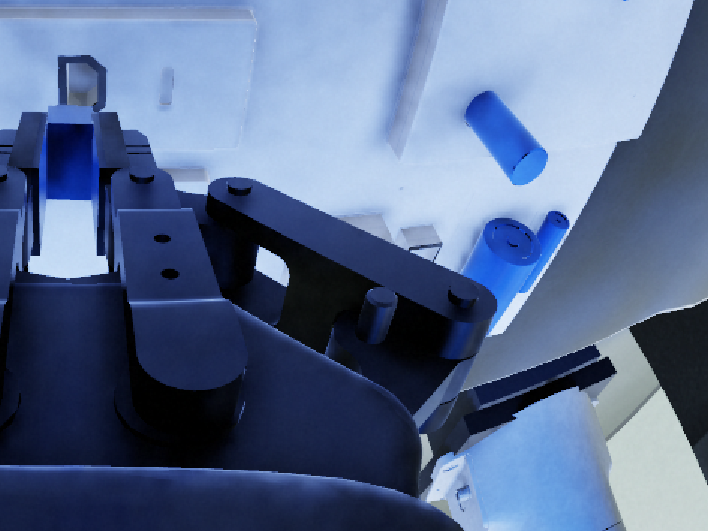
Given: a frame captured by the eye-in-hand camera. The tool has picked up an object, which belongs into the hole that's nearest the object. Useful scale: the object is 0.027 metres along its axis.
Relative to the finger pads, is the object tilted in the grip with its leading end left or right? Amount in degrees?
0°
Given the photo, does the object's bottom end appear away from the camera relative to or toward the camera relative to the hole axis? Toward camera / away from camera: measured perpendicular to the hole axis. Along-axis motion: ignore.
away
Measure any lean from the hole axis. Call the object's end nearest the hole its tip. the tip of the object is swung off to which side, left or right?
left
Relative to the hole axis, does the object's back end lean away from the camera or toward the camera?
toward
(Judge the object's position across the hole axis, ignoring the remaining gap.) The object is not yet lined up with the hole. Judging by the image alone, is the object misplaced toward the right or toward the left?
Toward the left
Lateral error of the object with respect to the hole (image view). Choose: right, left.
Left
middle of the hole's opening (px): x=81, y=88
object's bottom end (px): x=69, y=131
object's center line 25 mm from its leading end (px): x=69, y=160
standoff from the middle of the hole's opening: 19.9 mm
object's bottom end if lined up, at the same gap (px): x=79, y=124
